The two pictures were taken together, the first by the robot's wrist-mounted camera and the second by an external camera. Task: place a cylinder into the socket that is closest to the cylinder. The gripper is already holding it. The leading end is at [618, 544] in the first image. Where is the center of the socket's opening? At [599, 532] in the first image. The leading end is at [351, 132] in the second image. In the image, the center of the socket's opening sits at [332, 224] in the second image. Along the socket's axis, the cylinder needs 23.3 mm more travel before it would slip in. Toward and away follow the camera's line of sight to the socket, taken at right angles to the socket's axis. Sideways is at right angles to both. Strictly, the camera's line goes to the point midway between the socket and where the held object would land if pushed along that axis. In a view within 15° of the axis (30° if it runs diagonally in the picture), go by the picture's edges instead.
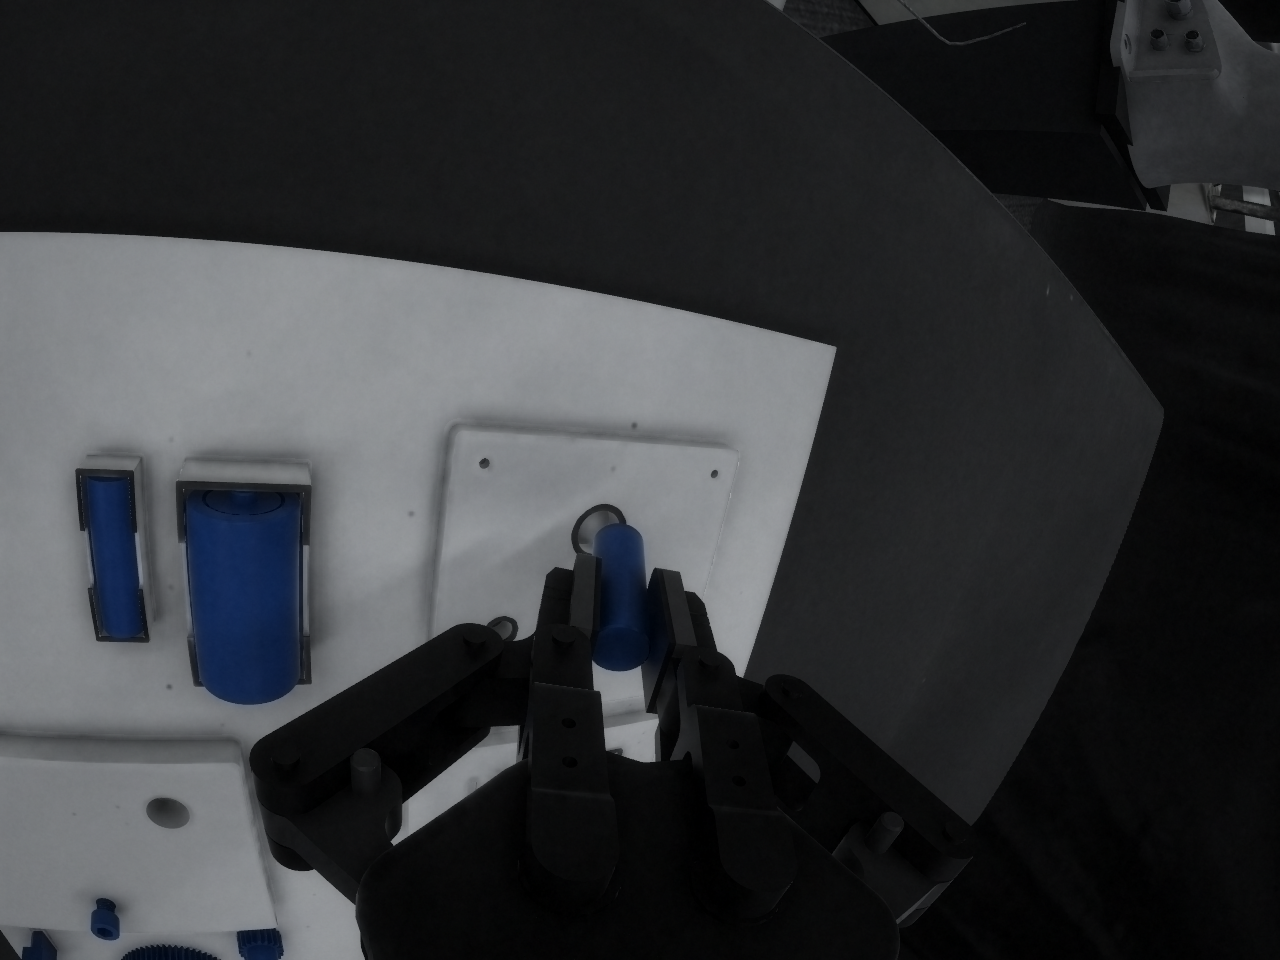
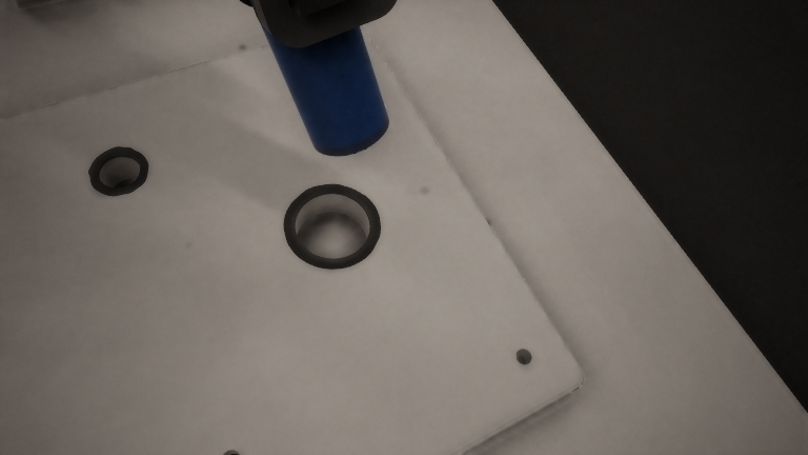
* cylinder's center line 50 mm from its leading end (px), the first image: [619, 649]
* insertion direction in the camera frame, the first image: [-0.50, -0.33, 0.80]
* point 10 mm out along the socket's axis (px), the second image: [334, 202]
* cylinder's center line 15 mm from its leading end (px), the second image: [326, 66]
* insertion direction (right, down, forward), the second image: [-0.13, 0.47, 0.87]
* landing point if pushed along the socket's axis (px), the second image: [345, 193]
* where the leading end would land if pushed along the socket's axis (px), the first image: [586, 516]

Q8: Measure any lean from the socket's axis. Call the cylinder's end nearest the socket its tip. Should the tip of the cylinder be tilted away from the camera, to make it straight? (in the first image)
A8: No

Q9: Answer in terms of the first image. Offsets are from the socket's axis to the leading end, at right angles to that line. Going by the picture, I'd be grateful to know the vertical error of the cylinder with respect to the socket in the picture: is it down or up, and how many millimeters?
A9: Up, 1.4 mm

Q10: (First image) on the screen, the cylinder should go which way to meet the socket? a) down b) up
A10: a

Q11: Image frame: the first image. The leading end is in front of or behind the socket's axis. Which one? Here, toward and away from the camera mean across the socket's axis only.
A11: in front

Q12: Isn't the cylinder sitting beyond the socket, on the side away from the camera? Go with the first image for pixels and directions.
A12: No
